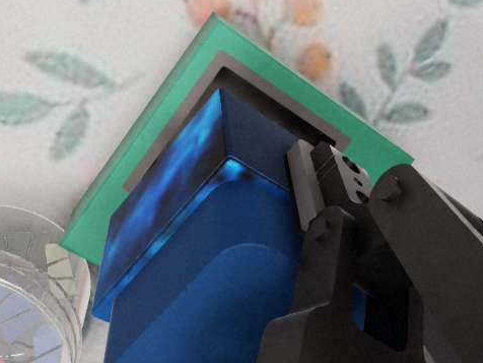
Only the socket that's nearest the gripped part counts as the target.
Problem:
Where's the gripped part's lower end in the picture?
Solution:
(236, 198)
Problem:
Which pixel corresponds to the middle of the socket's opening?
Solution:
(240, 163)
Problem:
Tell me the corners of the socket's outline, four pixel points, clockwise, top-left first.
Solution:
(223, 64), (337, 142), (255, 250), (137, 184)
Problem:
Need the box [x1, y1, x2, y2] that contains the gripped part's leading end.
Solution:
[108, 86, 358, 286]
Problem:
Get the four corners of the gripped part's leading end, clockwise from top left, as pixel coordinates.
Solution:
(219, 86), (358, 177), (249, 286), (108, 219)
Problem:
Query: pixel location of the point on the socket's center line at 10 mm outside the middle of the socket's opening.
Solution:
(243, 172)
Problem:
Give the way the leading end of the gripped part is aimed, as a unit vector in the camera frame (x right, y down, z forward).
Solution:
[-0.14, -0.45, 0.88]
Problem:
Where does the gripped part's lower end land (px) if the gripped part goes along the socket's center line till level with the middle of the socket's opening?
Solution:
(224, 149)
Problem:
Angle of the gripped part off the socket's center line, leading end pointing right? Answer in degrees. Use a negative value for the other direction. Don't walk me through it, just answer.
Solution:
+4
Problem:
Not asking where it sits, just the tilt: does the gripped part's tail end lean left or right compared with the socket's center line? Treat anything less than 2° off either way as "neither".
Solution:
left
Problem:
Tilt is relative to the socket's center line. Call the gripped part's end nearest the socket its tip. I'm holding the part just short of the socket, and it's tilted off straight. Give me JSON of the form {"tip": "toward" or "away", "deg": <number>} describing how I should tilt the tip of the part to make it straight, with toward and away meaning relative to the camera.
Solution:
{"tip": "away", "deg": 11}
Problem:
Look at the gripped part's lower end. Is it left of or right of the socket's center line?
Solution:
left
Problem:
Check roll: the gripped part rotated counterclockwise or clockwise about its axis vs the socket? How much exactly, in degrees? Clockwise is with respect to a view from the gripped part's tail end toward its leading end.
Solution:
1° clockwise
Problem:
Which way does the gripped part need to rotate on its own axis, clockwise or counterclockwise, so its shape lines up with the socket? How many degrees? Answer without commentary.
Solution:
1° counterclockwise
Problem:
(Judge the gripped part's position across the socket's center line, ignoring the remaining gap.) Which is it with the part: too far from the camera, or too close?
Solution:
Too close to the camera, 8 mm.
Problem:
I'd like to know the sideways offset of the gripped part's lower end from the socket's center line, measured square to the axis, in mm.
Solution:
10
